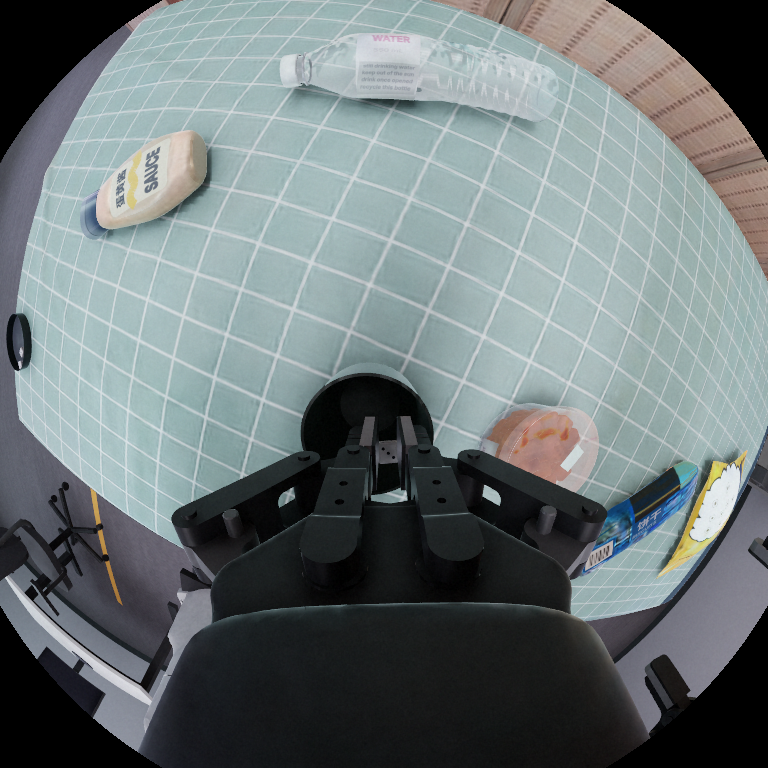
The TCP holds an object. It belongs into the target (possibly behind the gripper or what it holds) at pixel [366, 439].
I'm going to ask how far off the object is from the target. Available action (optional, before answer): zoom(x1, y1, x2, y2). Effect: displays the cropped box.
zoom(260, 270, 560, 570)
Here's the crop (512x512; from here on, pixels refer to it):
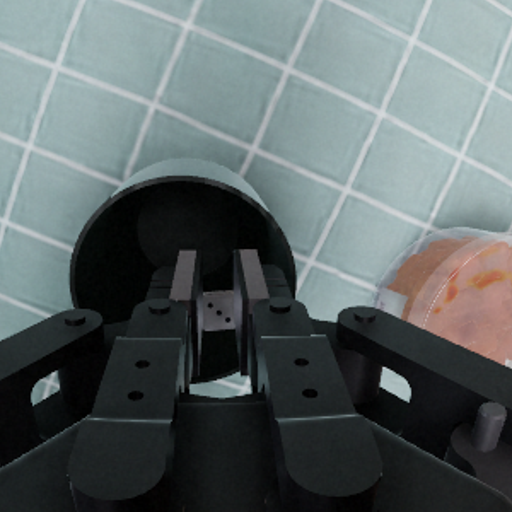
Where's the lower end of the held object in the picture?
(218, 307)
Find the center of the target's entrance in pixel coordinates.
(182, 288)
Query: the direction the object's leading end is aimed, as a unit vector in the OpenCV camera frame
[0.00, 0.08, 1.00]
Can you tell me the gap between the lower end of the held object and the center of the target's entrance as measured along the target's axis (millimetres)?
4.7
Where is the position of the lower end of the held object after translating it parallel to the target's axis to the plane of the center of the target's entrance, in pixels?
(218, 301)
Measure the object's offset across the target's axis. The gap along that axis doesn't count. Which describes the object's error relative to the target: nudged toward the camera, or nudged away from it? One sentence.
It's nudged away from the camera.
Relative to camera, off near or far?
Far
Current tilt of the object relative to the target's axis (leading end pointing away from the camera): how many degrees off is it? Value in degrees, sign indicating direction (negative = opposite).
17.8
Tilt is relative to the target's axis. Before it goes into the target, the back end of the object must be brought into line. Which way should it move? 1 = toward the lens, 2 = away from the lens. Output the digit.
2
